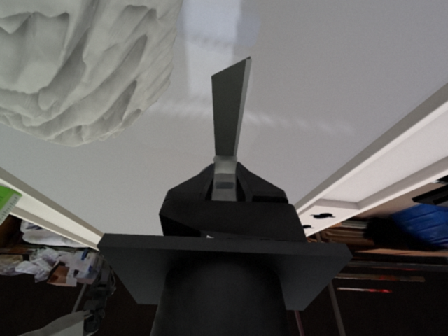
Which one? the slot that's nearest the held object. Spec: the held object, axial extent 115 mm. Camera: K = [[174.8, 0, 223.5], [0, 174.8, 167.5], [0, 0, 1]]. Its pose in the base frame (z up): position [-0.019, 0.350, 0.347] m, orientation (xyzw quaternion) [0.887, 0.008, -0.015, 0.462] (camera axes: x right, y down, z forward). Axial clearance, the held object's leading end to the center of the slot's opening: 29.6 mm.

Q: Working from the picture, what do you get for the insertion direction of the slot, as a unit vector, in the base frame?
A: [-0.03, -1.00, 0.00]
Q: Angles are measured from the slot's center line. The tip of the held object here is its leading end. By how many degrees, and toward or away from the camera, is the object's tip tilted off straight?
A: 8 degrees, away from the camera.
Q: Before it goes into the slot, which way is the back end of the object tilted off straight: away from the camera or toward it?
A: The back end is tilted 8° toward the camera.
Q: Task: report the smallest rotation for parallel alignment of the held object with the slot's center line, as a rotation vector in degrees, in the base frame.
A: [-8, 0, 0]
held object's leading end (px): (225, 171)
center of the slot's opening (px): (224, 185)
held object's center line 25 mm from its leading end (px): (225, 159)
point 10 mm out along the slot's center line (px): (225, 181)
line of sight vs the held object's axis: 25°
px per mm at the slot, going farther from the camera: 0.8
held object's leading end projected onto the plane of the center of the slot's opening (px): (224, 185)
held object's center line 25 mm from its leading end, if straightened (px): (226, 156)
